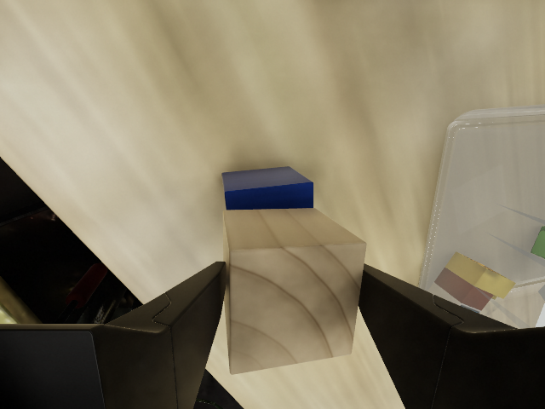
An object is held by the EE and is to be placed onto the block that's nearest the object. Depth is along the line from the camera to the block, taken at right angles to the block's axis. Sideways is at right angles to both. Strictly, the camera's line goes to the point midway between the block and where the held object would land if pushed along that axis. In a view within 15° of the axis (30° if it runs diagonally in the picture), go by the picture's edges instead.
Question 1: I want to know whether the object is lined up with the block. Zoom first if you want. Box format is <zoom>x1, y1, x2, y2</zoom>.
<zoom>160, 160, 370, 370</zoom>
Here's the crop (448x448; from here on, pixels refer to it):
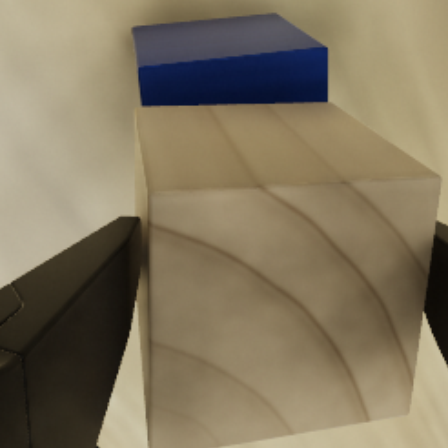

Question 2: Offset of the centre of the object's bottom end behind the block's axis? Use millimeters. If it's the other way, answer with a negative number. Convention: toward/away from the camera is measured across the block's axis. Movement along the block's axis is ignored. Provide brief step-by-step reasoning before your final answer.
Leading end at [234, 197], block at [241, 146]
Gap along the axis ≈ 10.5 mm
Pushed straight on, it lands at [226, 178]
Its miss has a component of 22.9 px away from the viewer
Scale that way ≈ 3.16 px/mm
Offset = 22.9 / 3.16 = 7.2 mm
So: 7.2

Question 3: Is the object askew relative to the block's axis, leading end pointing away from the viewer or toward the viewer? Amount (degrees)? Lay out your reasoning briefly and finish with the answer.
Leading end at [234, 197]
50 mm back along its center line: [295, 317]
If it were straight, that would be at [291, 336]
The difference has a component of 14.6 px toward the viewer
At about 4.26 px/mm, that's 14.6 / 4.26 = 3.4 mm
Its rear end leans asin(3.4 / 50) = 4° that way, so its leading end points away from the viewer
So: away, 4 deg

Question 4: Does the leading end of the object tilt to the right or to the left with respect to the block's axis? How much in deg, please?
left, 2 deg

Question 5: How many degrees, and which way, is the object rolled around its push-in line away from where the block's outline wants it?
6° clockwise.

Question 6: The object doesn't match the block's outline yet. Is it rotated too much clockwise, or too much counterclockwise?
It's rotated too much clockwise.

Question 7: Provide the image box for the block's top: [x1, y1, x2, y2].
[136, 45, 330, 241]

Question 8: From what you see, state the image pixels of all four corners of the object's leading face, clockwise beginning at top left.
[134, 105], [333, 101], [318, 274], [135, 293]

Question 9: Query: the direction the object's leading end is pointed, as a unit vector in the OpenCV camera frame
[-0.23, -0.25, 0.94]

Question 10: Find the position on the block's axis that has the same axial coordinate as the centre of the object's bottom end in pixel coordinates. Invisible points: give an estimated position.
[250, 163]

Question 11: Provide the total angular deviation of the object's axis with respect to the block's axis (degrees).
5 deg

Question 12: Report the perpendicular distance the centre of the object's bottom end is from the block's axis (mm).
10.5 mm
